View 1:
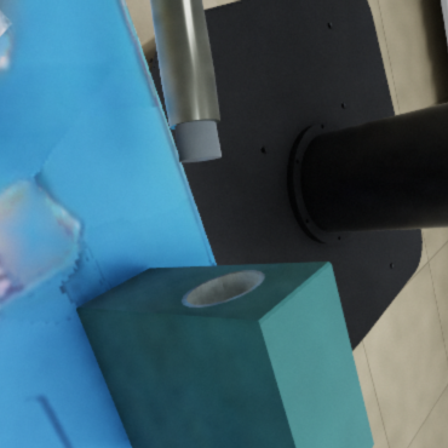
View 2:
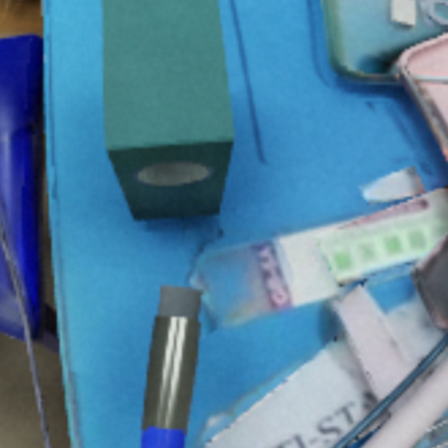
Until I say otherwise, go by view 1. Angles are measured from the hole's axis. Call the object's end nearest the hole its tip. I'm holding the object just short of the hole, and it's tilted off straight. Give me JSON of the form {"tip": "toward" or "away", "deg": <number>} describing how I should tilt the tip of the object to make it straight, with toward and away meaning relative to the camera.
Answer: {"tip": "away", "deg": 8}
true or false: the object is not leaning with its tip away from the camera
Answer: true
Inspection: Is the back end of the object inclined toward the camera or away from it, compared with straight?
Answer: The back end is inclined 8° away from the camera.
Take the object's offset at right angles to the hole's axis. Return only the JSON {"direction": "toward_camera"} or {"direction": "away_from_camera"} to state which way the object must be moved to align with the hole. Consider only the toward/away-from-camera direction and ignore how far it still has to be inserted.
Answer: {"direction": "away_from_camera"}
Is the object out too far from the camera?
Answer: No
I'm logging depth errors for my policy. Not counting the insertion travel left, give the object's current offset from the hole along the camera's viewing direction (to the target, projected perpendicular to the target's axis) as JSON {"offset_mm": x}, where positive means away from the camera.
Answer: {"offset_mm": -3}
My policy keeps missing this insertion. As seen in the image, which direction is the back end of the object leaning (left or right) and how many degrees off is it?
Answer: Right, 8 degrees
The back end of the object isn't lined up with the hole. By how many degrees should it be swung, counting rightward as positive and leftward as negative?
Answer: -8°
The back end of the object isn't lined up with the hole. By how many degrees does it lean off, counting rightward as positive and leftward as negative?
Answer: +8°
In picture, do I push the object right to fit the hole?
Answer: No
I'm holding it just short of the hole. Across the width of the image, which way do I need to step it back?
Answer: To the left.
